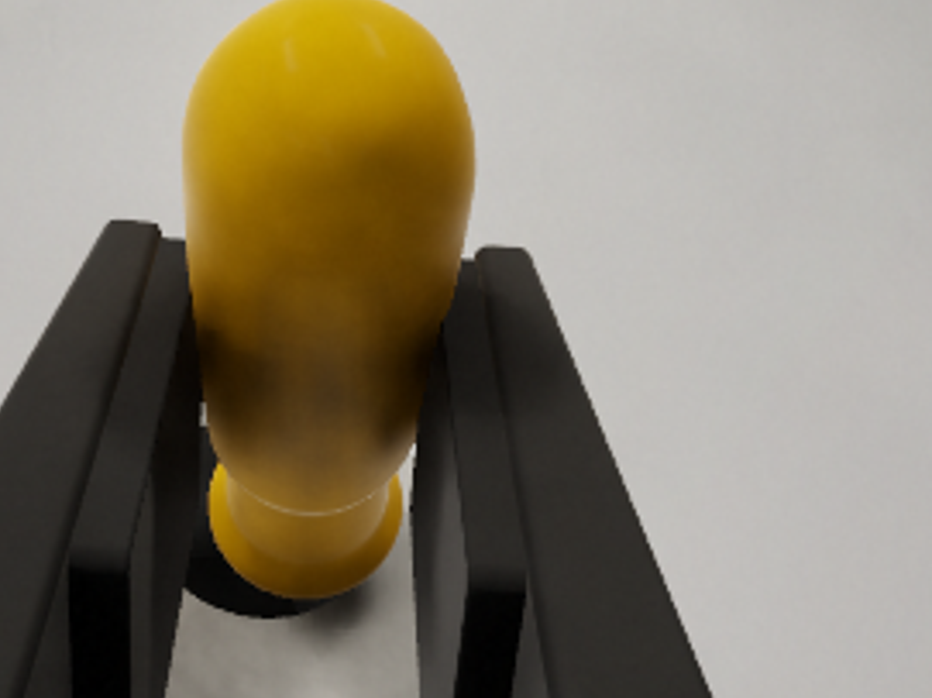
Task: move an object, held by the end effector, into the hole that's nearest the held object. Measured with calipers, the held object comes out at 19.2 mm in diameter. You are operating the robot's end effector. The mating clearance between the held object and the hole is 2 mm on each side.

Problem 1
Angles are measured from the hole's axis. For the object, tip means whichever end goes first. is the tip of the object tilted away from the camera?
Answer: yes
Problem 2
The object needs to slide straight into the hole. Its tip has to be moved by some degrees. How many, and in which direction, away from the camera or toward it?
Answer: 15 degrees, toward the camera.
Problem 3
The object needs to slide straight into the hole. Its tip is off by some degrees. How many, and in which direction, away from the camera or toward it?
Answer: 15 degrees, away from the camera.
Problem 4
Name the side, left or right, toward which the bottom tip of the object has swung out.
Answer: right
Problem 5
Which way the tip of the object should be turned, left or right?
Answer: It should be turned to the left.
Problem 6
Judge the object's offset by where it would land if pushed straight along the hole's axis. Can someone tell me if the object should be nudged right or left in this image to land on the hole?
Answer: It should be nudged left.
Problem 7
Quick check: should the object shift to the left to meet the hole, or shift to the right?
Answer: It should shift to the left.
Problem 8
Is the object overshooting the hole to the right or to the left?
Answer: right
